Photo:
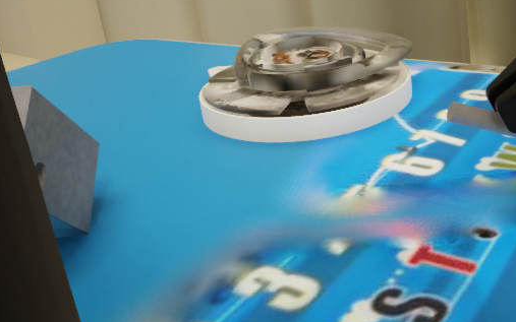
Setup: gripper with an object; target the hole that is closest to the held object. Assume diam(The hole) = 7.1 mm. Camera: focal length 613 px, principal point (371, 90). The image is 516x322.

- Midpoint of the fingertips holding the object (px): (499, 115)
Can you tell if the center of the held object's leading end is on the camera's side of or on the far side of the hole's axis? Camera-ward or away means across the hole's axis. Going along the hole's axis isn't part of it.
Camera's side
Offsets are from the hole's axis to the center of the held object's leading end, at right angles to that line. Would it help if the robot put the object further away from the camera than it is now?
Yes
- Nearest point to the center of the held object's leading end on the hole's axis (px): (450, 136)
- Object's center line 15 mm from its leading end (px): (497, 122)
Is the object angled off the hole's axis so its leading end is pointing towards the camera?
Yes
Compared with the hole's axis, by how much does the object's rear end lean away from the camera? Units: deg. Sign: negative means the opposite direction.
11
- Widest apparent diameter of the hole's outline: 24 px
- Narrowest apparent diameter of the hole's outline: 13 px
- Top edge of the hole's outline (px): (39, 162)
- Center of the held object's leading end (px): (450, 111)
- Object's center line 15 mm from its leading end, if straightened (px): (501, 106)
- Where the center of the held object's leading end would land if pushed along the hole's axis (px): (31, 150)
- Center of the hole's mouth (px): (40, 174)
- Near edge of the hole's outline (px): (33, 175)
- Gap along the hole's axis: 121 mm
